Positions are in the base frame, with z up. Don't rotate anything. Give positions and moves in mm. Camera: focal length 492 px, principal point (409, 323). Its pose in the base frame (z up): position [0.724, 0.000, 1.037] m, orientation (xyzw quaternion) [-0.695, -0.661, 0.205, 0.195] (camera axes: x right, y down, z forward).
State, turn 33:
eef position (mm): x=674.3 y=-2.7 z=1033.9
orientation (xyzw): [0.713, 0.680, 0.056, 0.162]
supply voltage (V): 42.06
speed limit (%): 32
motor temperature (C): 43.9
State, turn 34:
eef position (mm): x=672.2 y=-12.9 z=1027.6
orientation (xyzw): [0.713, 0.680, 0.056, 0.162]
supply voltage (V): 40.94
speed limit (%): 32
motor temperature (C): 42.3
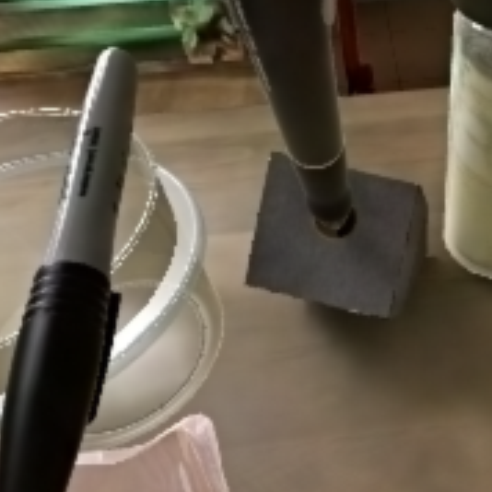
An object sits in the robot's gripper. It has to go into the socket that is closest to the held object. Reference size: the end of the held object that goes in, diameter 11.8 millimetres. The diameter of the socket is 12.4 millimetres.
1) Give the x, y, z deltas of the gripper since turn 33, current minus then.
x=-2.1 y=-10.2 z=-6.3

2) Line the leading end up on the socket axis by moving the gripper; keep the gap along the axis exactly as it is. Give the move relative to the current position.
x=-2.0 y=-0.3 z=1.5

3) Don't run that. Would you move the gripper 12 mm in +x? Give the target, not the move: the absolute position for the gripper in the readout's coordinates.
x=684.2 y=-12.9 z=1027.6

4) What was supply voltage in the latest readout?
40.94 V
